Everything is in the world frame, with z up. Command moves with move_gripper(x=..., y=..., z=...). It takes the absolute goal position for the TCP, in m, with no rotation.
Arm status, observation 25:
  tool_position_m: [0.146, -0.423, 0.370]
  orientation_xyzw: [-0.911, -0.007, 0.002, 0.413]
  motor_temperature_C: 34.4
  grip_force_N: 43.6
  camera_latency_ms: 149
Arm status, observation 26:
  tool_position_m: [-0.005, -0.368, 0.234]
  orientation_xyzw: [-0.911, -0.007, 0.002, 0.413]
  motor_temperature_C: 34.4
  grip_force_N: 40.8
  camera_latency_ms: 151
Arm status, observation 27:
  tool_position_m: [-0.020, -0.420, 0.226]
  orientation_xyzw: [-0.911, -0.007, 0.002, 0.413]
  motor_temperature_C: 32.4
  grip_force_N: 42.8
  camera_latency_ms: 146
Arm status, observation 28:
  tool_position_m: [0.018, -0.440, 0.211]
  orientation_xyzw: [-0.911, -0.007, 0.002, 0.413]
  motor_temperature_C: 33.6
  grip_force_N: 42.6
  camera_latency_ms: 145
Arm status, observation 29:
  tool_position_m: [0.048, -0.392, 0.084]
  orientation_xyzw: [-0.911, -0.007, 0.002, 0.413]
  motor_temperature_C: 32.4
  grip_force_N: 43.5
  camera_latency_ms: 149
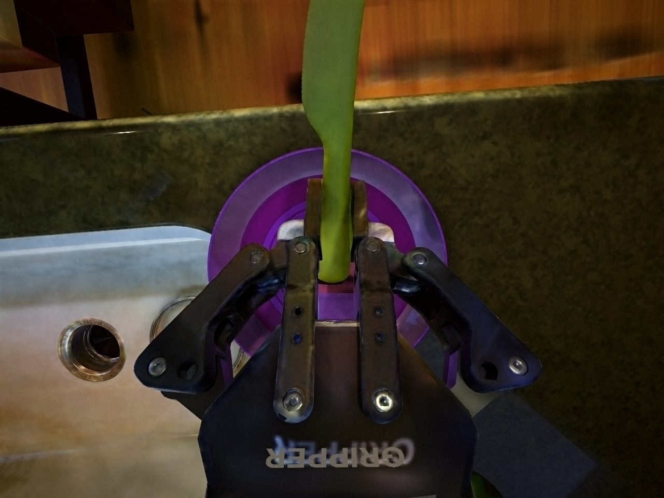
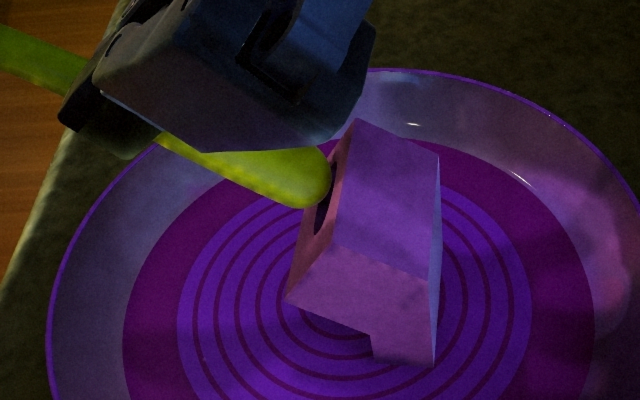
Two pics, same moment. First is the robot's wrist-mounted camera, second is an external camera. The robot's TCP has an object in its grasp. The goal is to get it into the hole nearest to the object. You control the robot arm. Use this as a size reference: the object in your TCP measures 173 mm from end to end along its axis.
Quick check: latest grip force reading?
43.5 N
